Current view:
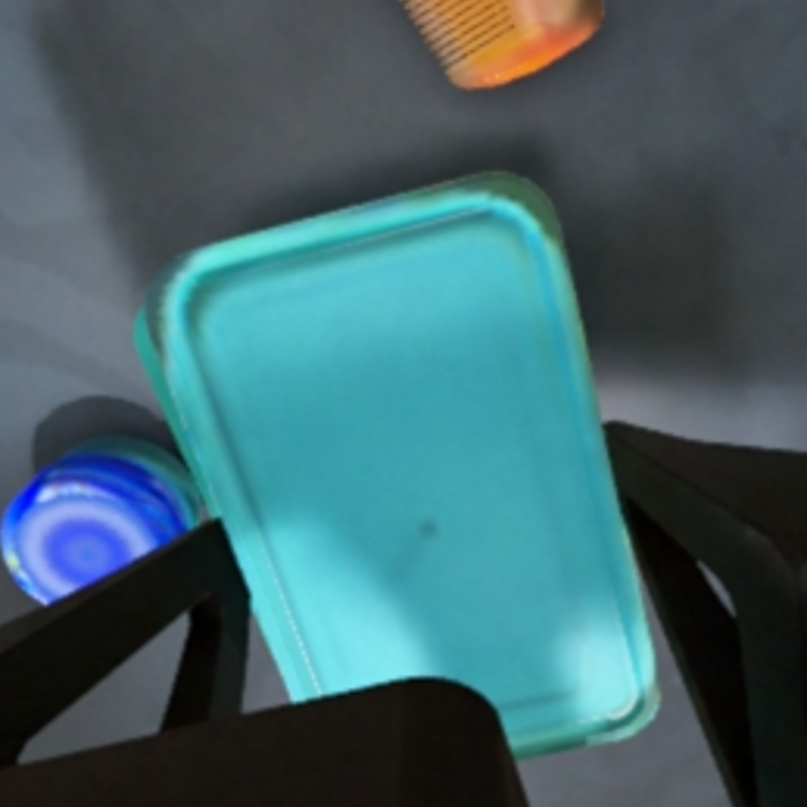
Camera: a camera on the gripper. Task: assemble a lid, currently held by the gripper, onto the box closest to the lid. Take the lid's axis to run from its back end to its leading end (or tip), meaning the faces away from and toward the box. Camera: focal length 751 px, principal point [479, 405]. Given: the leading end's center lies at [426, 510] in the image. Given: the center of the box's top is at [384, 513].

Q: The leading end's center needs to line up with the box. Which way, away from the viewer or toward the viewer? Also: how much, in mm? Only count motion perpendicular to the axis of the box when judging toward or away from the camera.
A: 10.1 mm away

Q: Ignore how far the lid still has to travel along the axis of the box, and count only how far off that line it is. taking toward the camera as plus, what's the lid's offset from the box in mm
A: +10.1 mm

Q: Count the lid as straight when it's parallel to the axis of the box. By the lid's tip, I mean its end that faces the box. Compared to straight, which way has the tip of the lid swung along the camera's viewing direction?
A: Away from the camera

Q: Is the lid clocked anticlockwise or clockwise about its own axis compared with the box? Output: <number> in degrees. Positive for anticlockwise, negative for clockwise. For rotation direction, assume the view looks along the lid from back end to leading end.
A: 1

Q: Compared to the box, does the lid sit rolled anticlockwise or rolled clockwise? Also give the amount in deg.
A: 1° anticlockwise

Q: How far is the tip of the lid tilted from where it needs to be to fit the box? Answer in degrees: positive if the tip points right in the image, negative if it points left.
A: +3°

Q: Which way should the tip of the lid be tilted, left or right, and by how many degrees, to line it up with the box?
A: Left, 3 degrees

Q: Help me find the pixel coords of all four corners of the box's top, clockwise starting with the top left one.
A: [111, 301], [490, 209], [593, 674], [307, 735]

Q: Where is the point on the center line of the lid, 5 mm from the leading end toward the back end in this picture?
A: [424, 522]

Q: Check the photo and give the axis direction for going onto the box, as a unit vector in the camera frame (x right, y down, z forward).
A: [-0.05, -0.41, 0.91]

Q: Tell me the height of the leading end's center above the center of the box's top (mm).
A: 14.1

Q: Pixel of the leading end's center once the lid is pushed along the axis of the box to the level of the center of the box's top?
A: [427, 472]

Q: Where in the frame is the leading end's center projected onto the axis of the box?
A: [379, 553]
